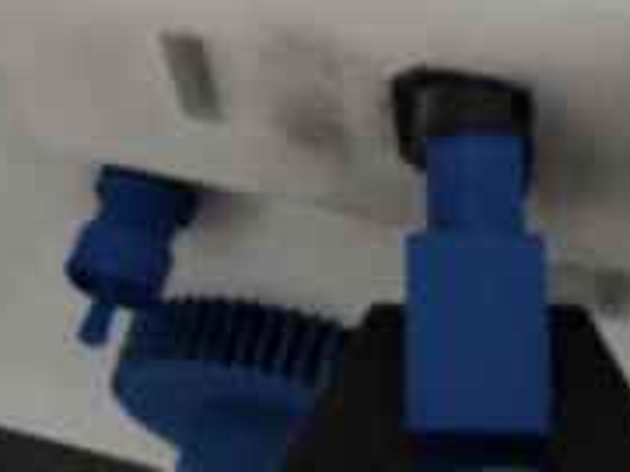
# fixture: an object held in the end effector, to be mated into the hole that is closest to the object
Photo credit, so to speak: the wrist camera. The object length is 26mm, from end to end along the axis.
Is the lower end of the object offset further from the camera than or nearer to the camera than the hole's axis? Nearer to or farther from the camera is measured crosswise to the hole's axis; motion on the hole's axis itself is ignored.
nearer

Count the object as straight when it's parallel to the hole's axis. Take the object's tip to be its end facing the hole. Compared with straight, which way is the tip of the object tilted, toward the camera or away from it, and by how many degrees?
Toward the camera, 8°

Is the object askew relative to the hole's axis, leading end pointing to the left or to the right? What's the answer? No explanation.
left
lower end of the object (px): (474, 151)
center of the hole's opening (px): (464, 132)
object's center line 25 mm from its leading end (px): (479, 432)
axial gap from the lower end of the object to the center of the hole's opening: 3.1 mm
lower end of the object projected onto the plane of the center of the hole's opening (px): (480, 124)
